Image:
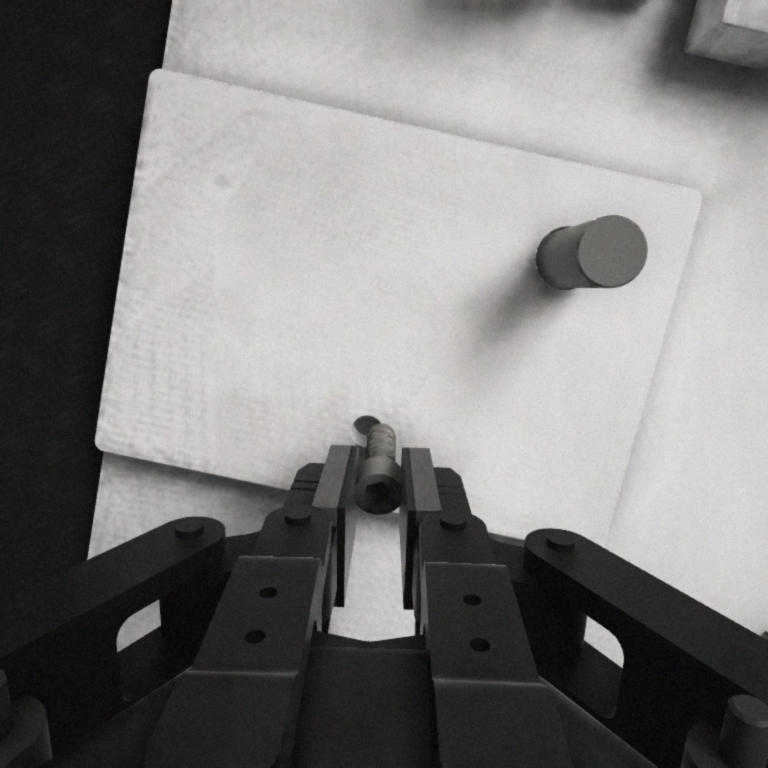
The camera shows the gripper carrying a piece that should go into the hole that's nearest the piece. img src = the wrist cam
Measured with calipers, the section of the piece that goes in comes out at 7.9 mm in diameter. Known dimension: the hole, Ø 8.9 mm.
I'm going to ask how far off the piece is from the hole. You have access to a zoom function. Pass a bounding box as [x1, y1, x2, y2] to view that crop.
[320, 380, 430, 490]
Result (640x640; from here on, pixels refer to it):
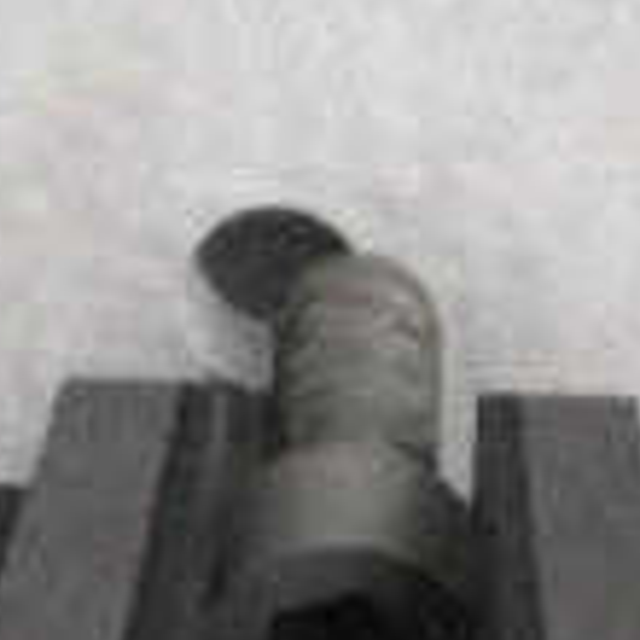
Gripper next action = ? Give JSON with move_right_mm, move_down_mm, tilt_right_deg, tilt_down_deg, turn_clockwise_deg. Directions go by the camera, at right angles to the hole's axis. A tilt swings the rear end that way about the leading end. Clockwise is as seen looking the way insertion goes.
{"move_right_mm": -4.3, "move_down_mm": -0.5, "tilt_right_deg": 1, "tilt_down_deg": -17, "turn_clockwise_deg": 0}
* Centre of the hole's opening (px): x=272, y=299
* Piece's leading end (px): x=359, y=324
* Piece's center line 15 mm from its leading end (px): x=349, y=497
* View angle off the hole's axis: 13°
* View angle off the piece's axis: 31°
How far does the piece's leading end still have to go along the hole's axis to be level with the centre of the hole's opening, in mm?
Can't tell exactly when looking along the axis: probably 0 to 12 mm. A look from the side would settle it.
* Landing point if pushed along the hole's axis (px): x=359, y=310
